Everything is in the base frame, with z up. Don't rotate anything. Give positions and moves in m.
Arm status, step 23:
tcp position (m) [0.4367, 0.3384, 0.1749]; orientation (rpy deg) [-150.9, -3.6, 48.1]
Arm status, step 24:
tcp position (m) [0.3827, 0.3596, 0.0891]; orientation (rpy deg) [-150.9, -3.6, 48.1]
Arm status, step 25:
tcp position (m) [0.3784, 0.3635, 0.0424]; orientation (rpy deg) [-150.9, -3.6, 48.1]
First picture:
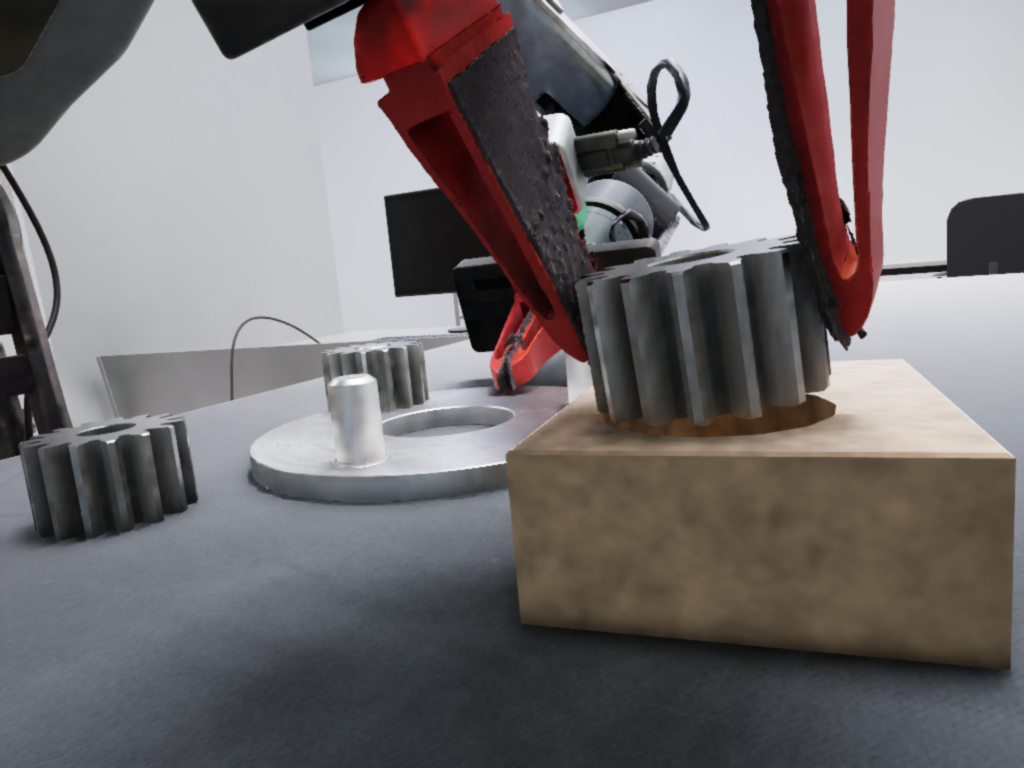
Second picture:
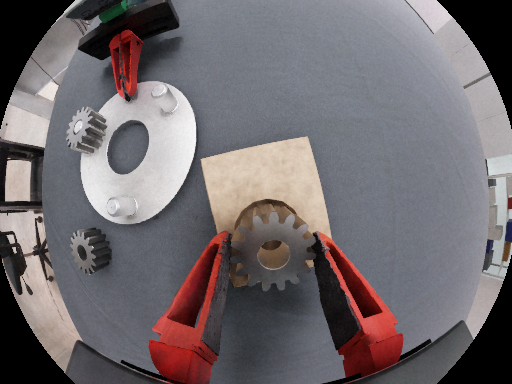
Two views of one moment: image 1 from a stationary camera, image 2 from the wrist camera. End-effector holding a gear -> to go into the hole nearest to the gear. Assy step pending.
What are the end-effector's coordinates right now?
[0.3784, 0.3635, 0.0424]
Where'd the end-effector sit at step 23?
[0.4367, 0.3384, 0.1749]
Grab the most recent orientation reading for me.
[-150.9, -3.6, 48.1]
